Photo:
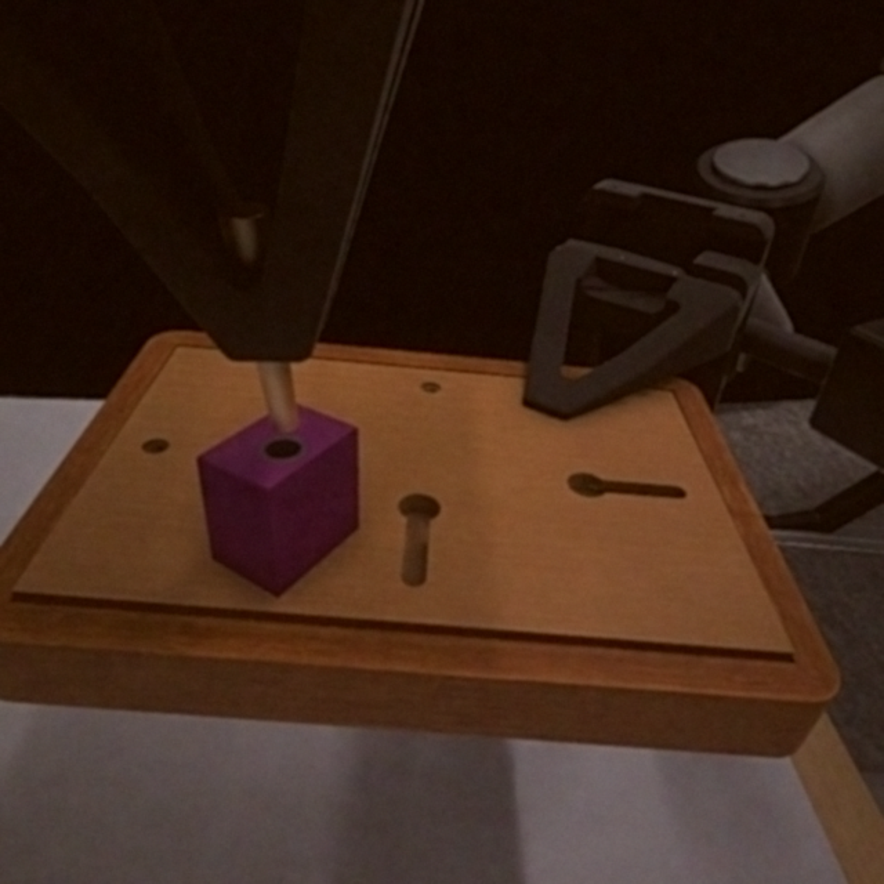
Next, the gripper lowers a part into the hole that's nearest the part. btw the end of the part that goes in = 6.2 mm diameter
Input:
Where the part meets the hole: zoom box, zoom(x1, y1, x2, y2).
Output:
zoom(240, 340, 390, 490)
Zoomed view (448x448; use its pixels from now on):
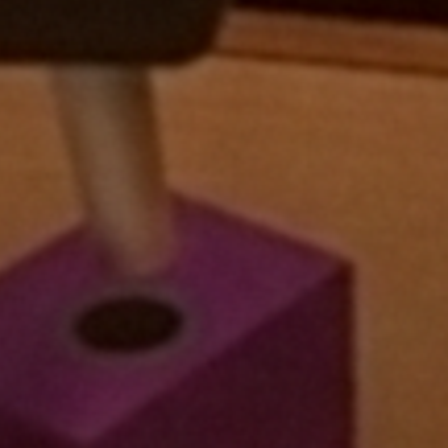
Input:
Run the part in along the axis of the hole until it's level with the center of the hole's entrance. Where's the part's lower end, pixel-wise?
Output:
(140, 324)
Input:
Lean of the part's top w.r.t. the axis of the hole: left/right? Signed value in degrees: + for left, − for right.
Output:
6
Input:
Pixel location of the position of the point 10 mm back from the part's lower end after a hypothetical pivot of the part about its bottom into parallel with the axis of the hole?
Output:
(124, 111)
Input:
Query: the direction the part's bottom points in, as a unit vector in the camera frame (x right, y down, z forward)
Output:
[0.03, 0.80, 0.60]
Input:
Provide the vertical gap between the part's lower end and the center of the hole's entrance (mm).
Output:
5.5 mm
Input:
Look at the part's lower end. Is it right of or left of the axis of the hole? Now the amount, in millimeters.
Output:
Right, 0.8 mm
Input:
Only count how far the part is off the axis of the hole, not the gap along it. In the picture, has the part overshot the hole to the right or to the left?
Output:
It has overshot to the right.
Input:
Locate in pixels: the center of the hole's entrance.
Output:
(128, 324)
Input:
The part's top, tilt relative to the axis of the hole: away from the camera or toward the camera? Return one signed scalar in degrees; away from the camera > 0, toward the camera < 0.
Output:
-3
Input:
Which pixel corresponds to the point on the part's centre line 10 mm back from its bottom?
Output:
(108, 117)
